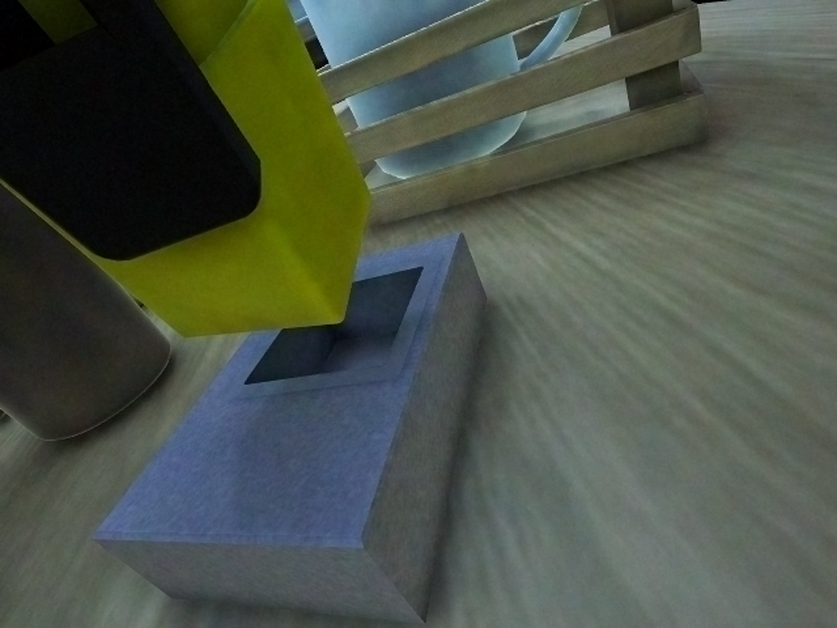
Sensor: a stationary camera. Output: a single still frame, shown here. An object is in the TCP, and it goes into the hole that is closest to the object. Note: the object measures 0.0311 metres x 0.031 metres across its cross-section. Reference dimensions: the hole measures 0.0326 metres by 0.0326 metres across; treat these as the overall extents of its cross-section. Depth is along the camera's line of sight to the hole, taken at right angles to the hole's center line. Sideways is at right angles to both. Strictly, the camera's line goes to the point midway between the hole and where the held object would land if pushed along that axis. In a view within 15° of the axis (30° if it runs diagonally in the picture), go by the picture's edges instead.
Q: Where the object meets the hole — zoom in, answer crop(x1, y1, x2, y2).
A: crop(120, 130, 600, 610)
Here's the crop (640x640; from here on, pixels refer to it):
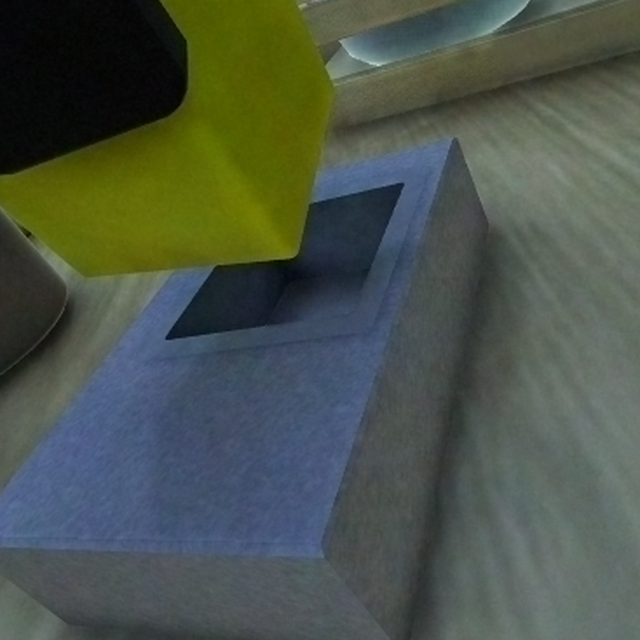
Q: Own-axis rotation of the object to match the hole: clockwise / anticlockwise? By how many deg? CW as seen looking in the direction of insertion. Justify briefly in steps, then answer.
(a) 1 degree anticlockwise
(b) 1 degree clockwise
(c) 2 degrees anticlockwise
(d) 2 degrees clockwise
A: Across its lower end, its midline runs from [121, 188] to [318, 162]
Matched to the hole, that would run from [122, 185] to [317, 165]
So it's rolled about 2° anticlockwise
So: d
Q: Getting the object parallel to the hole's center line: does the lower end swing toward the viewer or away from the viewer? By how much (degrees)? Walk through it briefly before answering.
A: If it were straight, the object would be seen about 72° from end-on
It's seen about 54° from end-on
Its rear end leans 72 - 54 = 18° toward the viewer, so its lower end points away from the viewer
So: 18 degrees toward
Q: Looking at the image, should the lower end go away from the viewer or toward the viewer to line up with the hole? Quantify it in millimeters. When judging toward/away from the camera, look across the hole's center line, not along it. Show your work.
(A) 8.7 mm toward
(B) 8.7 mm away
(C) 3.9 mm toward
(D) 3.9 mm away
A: Lower end at [215, 176], hole at [291, 256]
Gap along the axis ≈ 18.7 mm
Pushed straight in, it lands at [277, 277]
Its miss has a component of 11.4 px toward the viewer
Scale that way ≈ 2.94 px/mm
Offset = 11.4 / 2.94 = 3.9 mm
So: D
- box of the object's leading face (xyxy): [79, 85, 335, 278]
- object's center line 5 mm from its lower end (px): [196, 150]
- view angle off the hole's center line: 63 degrees
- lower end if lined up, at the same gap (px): [232, 157]
